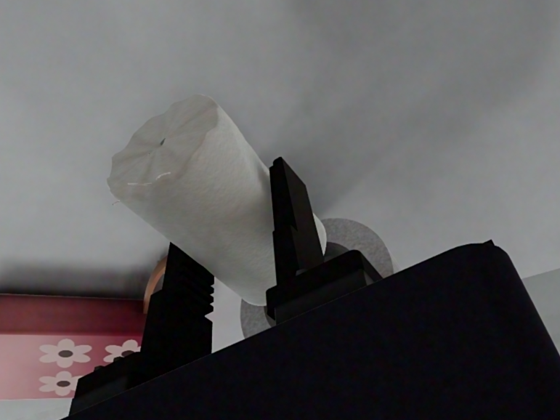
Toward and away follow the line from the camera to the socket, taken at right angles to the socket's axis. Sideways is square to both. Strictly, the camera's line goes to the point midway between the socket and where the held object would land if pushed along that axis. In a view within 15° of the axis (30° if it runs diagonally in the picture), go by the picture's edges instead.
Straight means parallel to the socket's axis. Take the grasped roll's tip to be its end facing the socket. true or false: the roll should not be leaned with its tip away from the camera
false
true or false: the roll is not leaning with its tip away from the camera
true
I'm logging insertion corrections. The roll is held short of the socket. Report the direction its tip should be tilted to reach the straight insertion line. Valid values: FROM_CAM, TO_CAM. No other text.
FROM_CAM
